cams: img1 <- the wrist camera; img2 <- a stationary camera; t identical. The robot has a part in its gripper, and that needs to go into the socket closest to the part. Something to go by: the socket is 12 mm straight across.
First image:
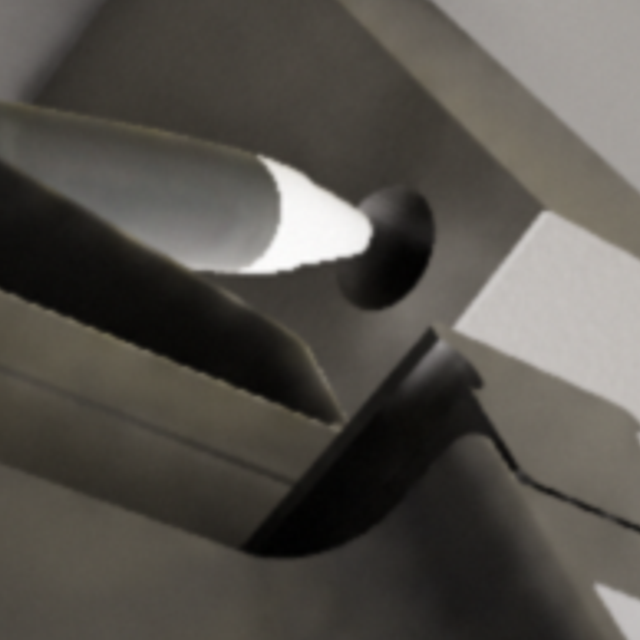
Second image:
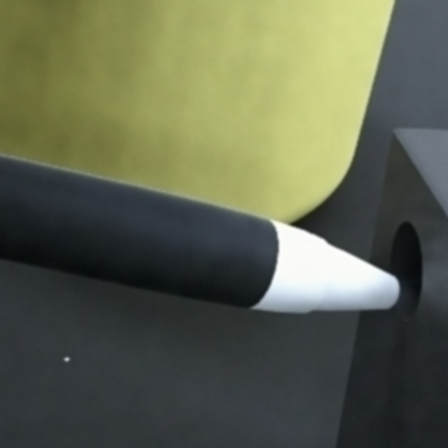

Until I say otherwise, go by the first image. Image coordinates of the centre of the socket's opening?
(384, 247)

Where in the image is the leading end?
(354, 232)

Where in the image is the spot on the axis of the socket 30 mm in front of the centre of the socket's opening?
(146, 128)

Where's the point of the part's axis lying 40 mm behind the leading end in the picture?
(66, 181)

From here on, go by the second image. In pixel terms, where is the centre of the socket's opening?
(405, 271)

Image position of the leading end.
(391, 293)

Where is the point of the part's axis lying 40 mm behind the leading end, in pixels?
(74, 222)

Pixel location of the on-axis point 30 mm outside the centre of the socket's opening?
(153, 272)

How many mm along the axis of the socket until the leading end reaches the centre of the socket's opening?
1.5 mm

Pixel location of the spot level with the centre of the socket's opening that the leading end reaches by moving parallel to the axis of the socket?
(403, 293)

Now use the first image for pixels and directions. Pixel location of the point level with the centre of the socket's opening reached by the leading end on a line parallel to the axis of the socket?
(366, 238)

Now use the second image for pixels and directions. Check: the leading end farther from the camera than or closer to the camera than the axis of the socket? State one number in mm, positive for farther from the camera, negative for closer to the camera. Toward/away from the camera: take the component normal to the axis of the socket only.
0.7

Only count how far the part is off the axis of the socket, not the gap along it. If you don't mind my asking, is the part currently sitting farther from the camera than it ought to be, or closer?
farther

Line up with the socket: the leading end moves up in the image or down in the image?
up

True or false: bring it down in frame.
False

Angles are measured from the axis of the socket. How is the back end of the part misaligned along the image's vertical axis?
Tilted up

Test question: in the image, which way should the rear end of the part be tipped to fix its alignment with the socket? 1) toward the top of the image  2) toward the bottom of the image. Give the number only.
2

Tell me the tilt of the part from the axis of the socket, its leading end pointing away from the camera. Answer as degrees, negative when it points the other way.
13

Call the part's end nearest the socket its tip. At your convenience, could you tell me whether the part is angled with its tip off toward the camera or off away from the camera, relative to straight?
Away
